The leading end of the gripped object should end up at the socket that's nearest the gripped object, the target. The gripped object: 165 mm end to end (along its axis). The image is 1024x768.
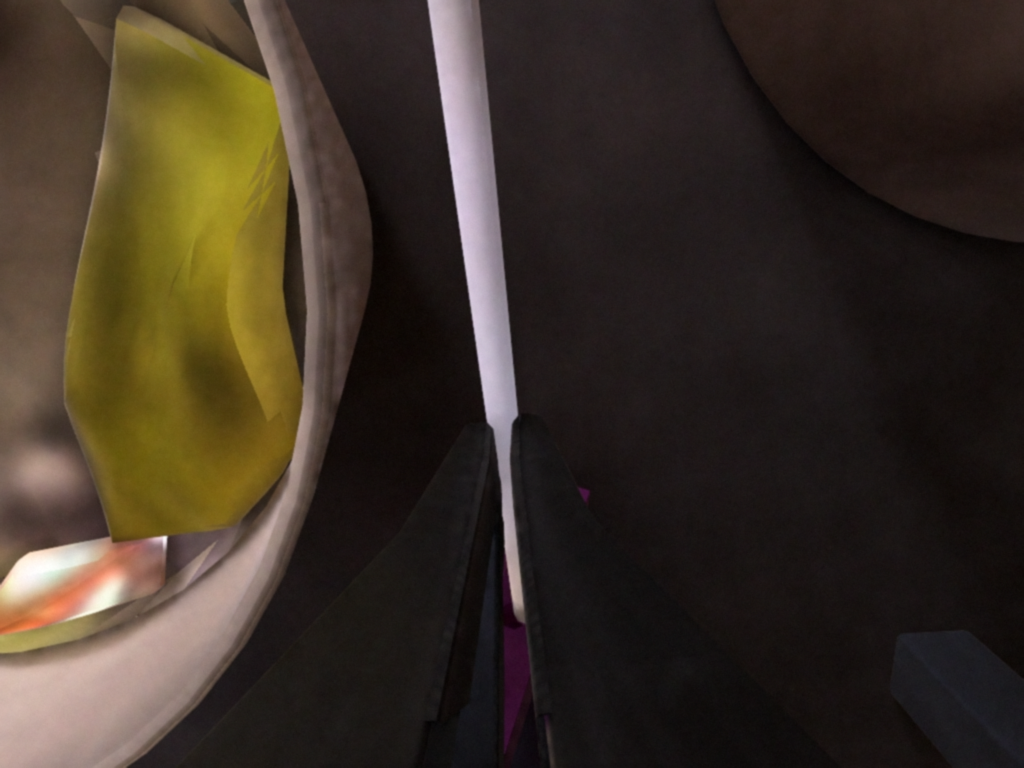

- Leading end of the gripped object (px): (525, 613)
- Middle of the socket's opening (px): (513, 615)
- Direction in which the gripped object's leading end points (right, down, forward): [0.06, 0.69, 0.72]
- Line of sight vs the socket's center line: 21°
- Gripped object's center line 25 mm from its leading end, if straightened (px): (526, 572)
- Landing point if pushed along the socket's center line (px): (525, 619)
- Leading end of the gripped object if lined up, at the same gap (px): (513, 609)

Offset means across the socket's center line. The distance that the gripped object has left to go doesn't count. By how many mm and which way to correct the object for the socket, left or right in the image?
3 mm left

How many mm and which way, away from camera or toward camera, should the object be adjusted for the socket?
1 mm away from the camera.

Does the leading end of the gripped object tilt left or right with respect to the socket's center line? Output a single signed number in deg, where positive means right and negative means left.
3

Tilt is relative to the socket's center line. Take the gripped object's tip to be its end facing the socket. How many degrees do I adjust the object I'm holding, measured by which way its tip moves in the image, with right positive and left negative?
-3°

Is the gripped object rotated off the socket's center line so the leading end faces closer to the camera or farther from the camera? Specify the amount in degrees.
1° closer
